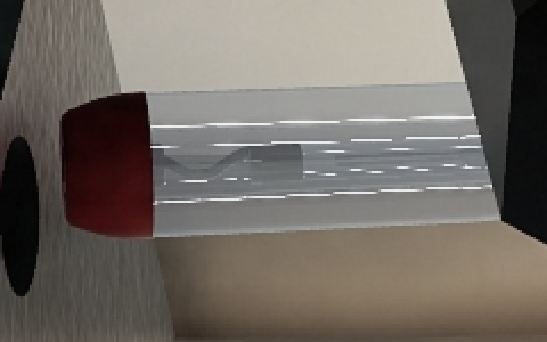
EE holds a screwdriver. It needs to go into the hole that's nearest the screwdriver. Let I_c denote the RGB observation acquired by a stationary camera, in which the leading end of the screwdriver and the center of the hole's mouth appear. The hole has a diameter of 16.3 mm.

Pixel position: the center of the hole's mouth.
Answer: [20, 216]

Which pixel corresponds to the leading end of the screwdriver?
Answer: [62, 169]

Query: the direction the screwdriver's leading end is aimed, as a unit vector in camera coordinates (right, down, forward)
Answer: [-0.97, 0.05, -0.24]

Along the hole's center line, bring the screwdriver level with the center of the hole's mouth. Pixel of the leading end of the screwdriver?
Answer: [33, 169]

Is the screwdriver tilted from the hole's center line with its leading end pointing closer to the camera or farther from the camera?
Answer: Closer

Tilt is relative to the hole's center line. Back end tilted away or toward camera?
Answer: away

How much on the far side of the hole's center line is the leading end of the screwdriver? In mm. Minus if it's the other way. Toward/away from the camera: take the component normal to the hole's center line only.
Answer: 5.9

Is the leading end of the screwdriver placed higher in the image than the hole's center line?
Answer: Yes

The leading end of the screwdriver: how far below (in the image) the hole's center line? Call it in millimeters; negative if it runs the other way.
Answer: -4.8

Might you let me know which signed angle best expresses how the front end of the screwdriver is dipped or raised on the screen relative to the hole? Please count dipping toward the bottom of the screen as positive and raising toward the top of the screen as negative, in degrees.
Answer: +2°
